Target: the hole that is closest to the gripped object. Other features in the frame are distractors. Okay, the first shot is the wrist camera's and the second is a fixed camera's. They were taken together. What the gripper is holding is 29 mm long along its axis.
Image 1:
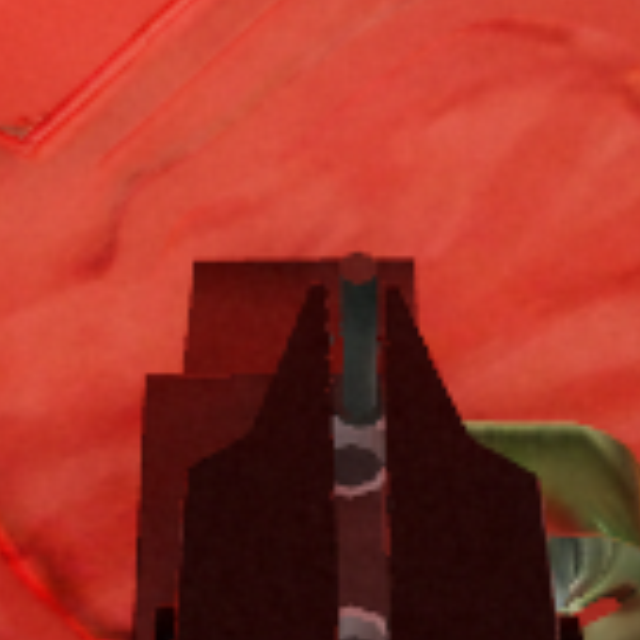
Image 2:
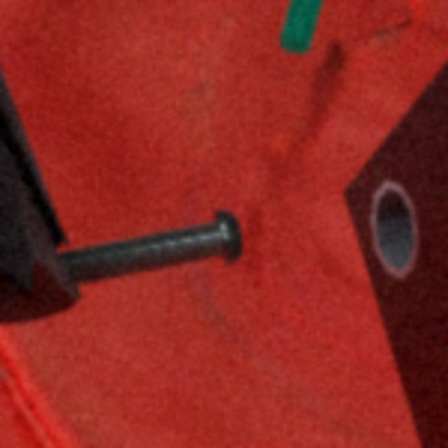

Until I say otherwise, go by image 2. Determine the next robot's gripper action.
Tilt the gripped object's tail end 5° up in the image and 14° towards the camera, pivoting on its leading end. Shift the gripped object 2 mm down in the image. Then guide it straight in.
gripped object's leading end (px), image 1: (359, 410)
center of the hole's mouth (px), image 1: (349, 449)
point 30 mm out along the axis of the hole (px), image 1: (342, 382)
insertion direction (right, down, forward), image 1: [0.09, 0.46, 0.88]
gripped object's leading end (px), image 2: (241, 234)
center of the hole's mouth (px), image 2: (394, 229)
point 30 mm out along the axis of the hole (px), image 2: (148, 260)
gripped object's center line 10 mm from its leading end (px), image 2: (151, 252)
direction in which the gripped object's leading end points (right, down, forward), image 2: [0.94, -0.18, 0.29]
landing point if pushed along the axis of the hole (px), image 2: (390, 216)
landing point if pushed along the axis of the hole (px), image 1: (362, 450)
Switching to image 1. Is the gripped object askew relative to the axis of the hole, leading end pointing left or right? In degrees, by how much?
1° left
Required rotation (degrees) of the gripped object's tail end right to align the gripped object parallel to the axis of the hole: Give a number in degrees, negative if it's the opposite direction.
-1
